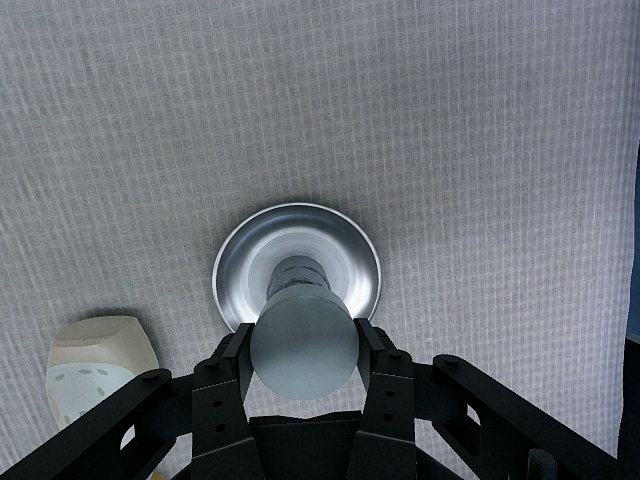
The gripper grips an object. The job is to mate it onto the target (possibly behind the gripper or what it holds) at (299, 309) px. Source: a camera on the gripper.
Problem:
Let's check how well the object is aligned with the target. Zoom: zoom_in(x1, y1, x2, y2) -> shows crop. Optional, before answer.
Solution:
zoom_in(230, 220, 400, 390)
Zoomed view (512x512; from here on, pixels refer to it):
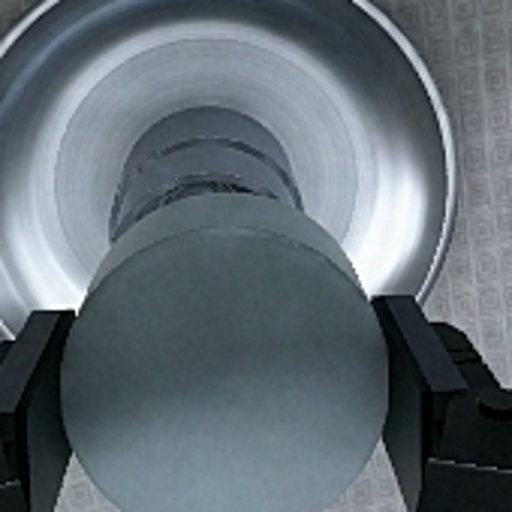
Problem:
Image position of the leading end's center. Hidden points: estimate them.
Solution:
x=226, y=331
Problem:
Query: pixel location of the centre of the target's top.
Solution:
x=209, y=268
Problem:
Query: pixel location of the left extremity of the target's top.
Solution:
x=107, y=273
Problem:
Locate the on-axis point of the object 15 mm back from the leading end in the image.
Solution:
x=226, y=369
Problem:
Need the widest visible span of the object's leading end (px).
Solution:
288
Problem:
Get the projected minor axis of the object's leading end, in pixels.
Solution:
274
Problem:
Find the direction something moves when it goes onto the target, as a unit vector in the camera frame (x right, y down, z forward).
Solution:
[-0.08, -0.20, 0.98]
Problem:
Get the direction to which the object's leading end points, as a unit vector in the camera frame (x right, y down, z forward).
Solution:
[-0.06, -0.10, 0.99]
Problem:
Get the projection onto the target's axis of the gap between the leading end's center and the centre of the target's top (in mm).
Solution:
38.5
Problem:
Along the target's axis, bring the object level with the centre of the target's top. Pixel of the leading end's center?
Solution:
x=221, y=244
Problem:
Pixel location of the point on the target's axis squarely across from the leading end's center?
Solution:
x=211, y=360
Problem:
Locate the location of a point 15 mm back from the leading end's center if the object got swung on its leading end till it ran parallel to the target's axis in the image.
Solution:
x=228, y=378
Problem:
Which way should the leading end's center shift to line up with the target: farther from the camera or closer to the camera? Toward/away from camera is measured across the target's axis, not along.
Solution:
Farther
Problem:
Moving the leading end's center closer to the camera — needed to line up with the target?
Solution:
No
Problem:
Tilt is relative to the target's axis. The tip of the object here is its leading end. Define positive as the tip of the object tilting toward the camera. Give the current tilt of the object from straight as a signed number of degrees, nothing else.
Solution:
-6
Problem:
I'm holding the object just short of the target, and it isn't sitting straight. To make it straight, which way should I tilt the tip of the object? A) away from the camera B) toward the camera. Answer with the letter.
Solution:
B
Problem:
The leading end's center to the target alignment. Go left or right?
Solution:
Left
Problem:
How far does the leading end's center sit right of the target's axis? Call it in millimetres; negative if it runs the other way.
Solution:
+2.9
